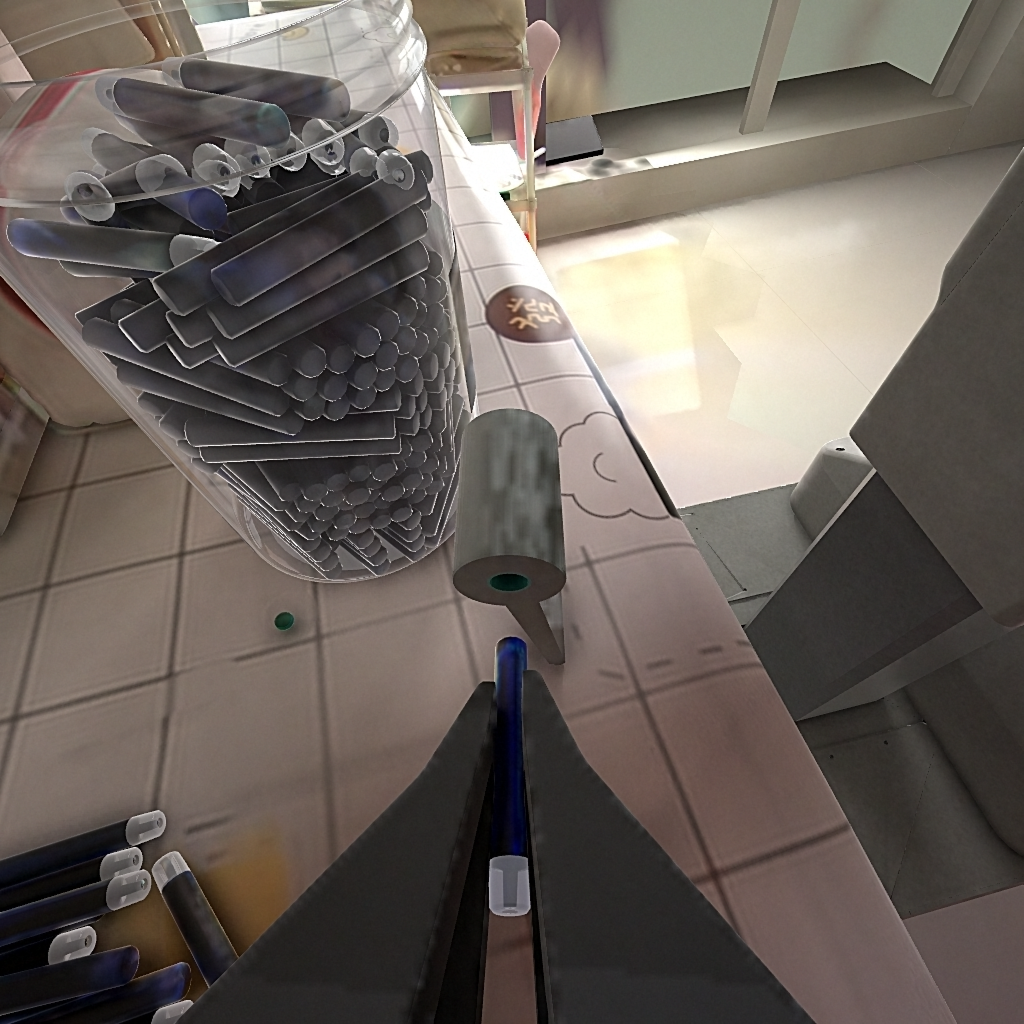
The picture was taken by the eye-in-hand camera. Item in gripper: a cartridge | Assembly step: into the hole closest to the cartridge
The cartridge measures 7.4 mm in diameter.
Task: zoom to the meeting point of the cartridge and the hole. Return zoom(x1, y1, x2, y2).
zoom(340, 530, 620, 810)
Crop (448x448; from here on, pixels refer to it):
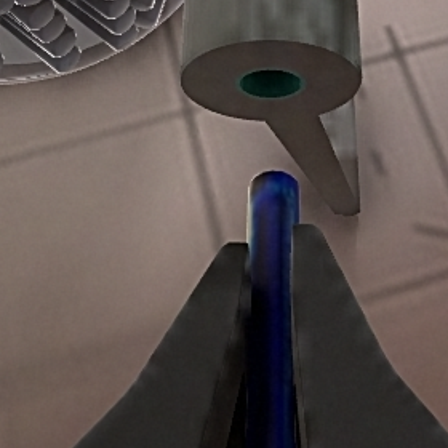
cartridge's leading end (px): (274, 183)
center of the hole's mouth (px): (270, 84)
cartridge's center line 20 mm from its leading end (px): (273, 315)
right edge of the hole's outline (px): (302, 84)
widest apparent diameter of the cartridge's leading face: 51 px
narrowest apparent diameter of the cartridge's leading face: 30 px
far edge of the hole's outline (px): (270, 97)
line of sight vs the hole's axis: 64 deg
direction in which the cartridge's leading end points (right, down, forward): [0.00, -0.66, 0.75]
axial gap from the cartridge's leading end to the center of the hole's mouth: 0.0117 m
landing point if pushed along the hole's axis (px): (274, 109)

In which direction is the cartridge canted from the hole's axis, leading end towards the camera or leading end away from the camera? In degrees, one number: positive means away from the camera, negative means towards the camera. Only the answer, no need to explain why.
+14

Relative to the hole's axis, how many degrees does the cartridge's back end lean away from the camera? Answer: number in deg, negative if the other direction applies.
-14

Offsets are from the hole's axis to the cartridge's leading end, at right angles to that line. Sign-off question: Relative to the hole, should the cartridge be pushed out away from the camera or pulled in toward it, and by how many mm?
In toward the camera, 8.6 mm

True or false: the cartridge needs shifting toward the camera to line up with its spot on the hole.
True
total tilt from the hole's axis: 14 deg
